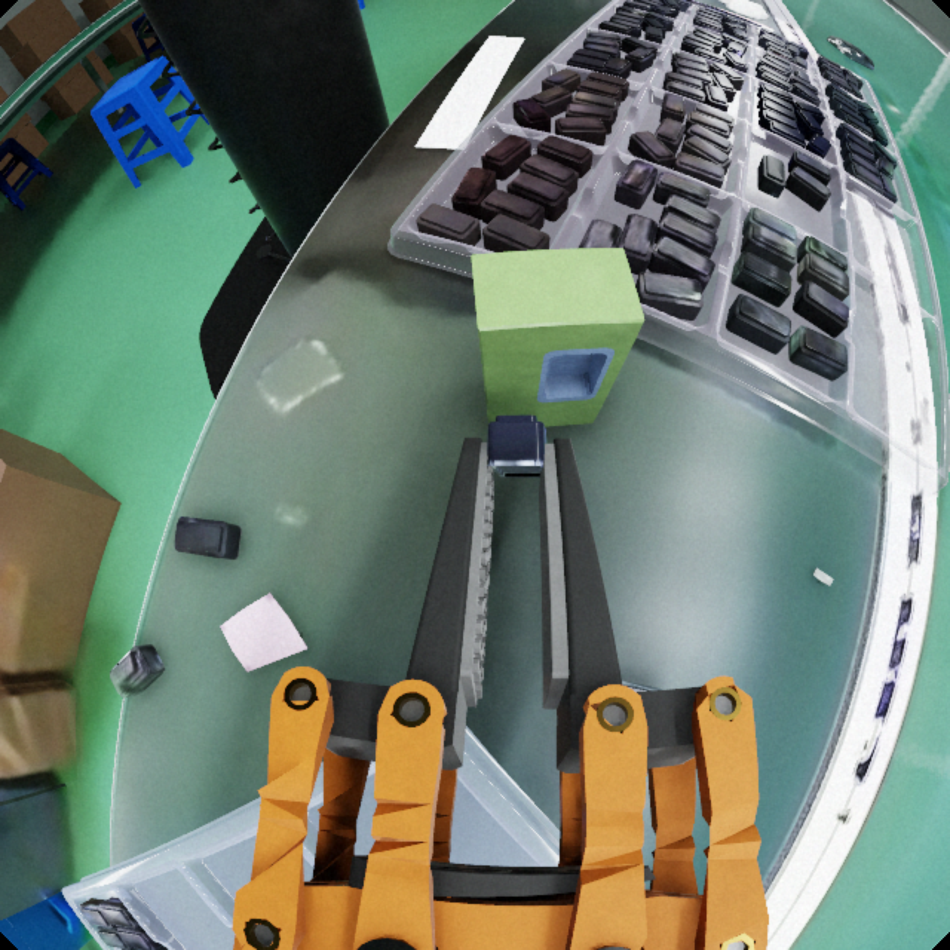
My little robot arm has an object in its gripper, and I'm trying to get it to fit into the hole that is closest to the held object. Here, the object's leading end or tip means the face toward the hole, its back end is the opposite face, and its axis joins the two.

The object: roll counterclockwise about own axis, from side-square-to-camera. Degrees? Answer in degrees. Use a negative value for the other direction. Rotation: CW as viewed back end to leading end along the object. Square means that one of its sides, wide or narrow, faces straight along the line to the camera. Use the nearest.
5
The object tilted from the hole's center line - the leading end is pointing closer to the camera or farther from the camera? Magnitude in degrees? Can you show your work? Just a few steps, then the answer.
If it were straight, the object would be seen about 70° from end-on
It's seen about 77° from end-on
Its back end leans 77 - 70 = 7° farther from the camera, so its leading end points closer to the camera
=> Closer, 7 degrees
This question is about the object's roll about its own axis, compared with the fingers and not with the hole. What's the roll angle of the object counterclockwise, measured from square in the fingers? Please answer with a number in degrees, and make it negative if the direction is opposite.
6
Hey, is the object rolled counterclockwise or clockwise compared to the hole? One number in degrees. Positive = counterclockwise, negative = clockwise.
7
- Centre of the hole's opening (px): (572, 378)
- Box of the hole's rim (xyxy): [542, 353, 609, 399]
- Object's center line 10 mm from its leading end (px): (519, 460)
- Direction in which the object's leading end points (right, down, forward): [0.02, -0.99, 0.11]
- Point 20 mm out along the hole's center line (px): (582, 443)
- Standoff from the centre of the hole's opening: 13.2 mm
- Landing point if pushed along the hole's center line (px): (515, 382)
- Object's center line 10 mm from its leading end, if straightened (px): (523, 459)
